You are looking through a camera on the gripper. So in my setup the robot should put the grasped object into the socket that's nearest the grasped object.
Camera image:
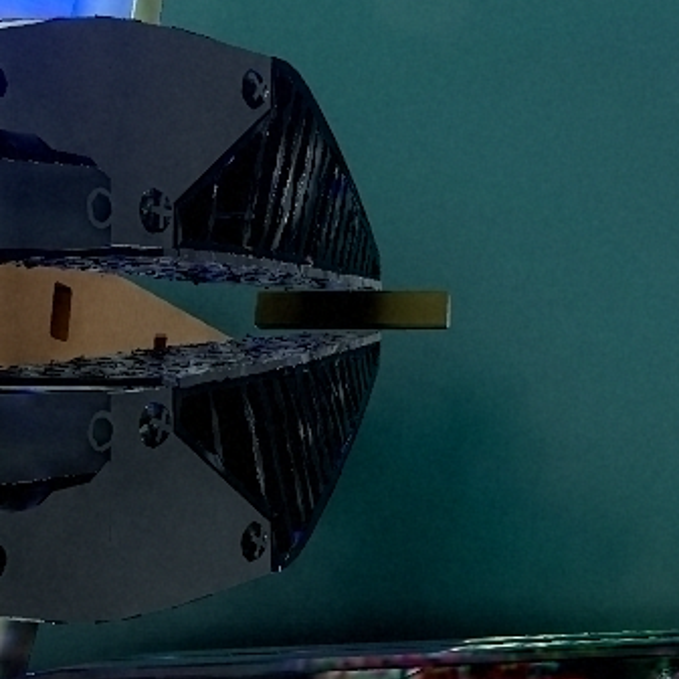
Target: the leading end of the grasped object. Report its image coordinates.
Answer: (257, 310)
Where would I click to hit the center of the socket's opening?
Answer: (61, 311)
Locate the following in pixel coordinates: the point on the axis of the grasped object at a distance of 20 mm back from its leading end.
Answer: (386, 310)
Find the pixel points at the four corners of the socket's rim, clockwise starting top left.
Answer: (54, 279), (72, 288), (67, 343), (49, 336)
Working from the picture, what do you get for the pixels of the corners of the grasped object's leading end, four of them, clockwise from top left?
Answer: (255, 289), (261, 294), (259, 330), (253, 326)
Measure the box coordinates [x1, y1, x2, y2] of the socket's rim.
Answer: [49, 279, 72, 343]
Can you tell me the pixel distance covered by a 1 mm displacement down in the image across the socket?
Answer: 6.2
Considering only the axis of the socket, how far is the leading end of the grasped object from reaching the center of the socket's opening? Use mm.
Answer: 31.1 mm
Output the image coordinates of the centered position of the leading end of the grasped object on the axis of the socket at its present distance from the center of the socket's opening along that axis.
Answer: (263, 312)
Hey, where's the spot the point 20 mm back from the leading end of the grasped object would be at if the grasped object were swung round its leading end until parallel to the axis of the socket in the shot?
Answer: (385, 310)
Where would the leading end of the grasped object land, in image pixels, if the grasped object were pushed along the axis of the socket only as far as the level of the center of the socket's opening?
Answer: (51, 309)
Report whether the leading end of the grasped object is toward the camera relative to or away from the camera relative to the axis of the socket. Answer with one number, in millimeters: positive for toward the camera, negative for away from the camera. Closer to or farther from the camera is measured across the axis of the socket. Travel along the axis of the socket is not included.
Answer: 3.3
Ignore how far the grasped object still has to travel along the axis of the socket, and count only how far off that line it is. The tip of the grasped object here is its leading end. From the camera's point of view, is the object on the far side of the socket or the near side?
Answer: The near side
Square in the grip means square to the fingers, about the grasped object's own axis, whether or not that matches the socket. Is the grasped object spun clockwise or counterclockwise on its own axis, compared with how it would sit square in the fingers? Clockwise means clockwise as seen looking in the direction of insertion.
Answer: Clockwise
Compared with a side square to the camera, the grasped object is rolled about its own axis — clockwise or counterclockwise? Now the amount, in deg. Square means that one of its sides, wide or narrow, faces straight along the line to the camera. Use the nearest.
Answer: Clockwise, 11.2 degrees
